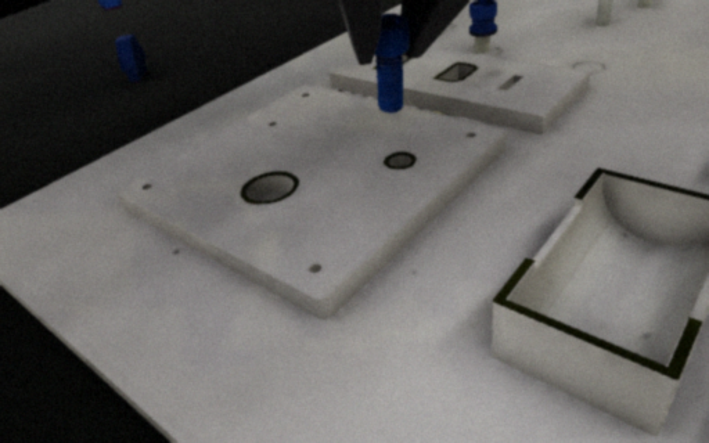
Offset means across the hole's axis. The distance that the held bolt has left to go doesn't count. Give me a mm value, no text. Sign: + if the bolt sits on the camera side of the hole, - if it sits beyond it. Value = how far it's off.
9

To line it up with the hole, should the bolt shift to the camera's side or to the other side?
the other side

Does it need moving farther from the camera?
Yes.

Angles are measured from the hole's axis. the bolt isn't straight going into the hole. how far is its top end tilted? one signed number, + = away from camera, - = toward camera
-6°

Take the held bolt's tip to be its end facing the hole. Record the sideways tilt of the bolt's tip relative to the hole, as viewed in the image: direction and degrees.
Left, 3°

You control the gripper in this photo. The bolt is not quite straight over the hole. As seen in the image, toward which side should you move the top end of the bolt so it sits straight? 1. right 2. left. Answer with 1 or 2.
2

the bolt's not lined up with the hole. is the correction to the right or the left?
to the right
